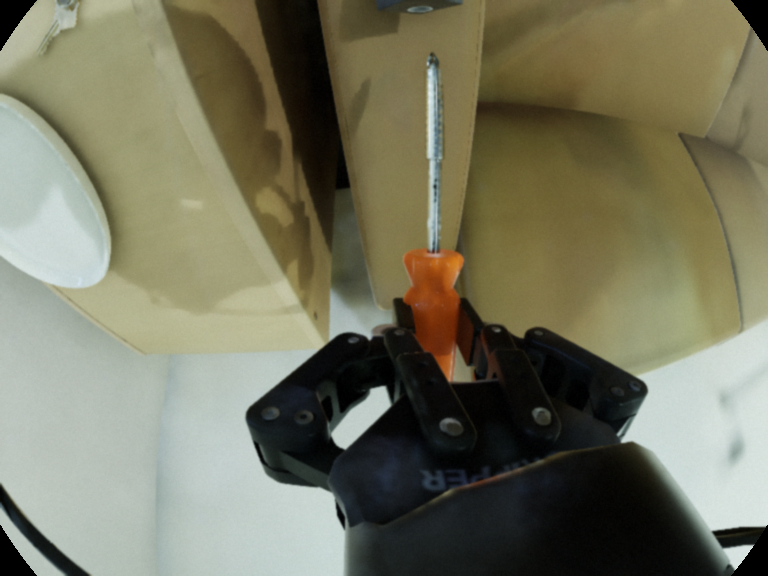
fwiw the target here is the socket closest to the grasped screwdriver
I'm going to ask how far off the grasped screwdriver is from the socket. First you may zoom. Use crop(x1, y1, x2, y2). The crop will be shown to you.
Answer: crop(350, 0, 520, 170)
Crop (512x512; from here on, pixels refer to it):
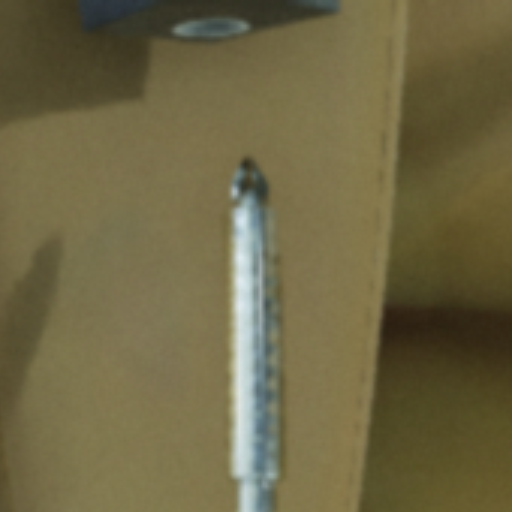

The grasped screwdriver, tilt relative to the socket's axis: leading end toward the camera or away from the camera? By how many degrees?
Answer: Away, 20.4 deg

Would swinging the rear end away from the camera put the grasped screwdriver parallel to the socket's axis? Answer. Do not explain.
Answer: Yes

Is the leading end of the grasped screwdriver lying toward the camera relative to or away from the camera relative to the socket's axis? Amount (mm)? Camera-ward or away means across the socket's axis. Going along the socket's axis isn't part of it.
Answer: Unclear from this view: probably between 16.0 mm toward and 6.0 mm toward. A closer look or another angle would help.

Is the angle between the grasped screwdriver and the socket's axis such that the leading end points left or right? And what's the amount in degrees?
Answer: Right, 3.0 deg

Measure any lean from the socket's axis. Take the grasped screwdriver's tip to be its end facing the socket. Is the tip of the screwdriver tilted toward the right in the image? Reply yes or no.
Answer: yes

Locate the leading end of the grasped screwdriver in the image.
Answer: (248, 158)

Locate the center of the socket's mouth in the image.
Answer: (211, 28)

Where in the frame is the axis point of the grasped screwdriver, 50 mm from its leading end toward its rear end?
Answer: (255, 433)

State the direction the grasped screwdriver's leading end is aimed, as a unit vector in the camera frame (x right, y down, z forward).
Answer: [-0.01, -0.96, -0.29]

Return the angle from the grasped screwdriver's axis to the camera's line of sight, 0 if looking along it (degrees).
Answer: 63.8 deg

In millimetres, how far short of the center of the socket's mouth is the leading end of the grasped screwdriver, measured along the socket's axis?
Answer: 26.4 mm

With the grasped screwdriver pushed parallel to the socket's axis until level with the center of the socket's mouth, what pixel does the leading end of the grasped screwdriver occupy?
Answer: (232, 16)
